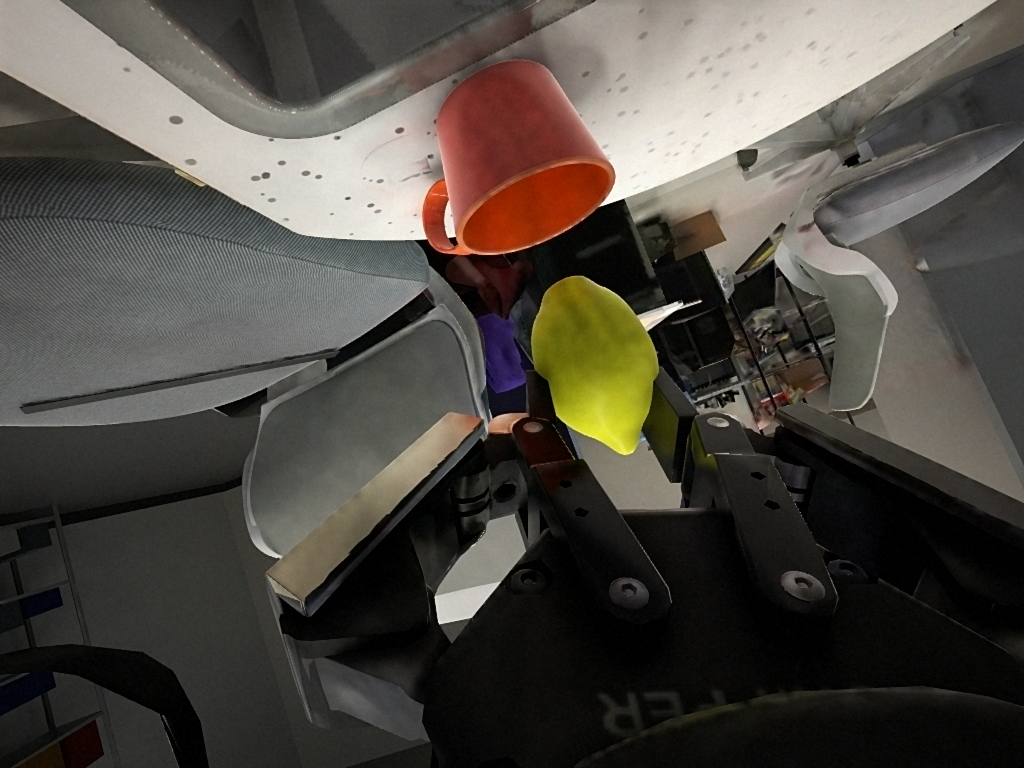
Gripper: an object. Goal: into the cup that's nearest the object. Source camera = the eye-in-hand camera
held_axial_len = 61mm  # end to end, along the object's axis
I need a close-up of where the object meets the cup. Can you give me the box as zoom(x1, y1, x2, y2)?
zoom(300, 0, 810, 510)
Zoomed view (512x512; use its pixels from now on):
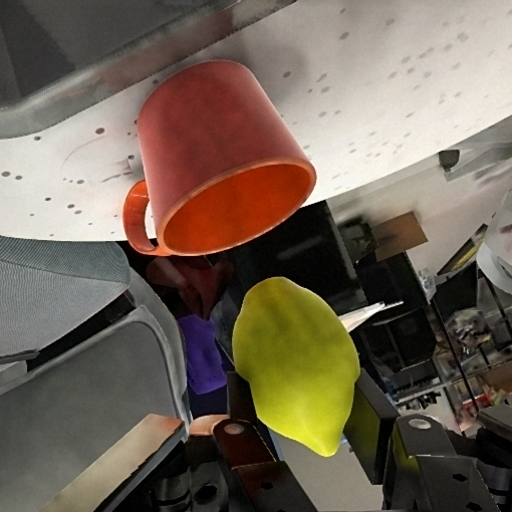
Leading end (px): (264, 281)
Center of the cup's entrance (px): (237, 214)
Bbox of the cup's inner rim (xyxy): [163, 165, 311, 254]
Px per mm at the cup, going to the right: 2.9
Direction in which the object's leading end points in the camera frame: [-0.34, -0.94, 0.04]
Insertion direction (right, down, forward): [-0.35, -0.93, 0.11]
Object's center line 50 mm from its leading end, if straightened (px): (319, 423)
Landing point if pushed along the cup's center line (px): (236, 210)
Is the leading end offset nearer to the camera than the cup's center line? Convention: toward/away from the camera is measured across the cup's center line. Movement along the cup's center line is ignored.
Yes
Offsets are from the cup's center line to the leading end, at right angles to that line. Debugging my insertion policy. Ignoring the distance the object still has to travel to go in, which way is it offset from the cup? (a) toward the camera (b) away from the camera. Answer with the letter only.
a
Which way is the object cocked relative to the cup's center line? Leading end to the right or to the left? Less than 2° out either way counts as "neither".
neither
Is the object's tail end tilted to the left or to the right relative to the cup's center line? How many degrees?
Left, 1°
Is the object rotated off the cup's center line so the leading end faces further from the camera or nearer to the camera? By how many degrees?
Nearer, 4°
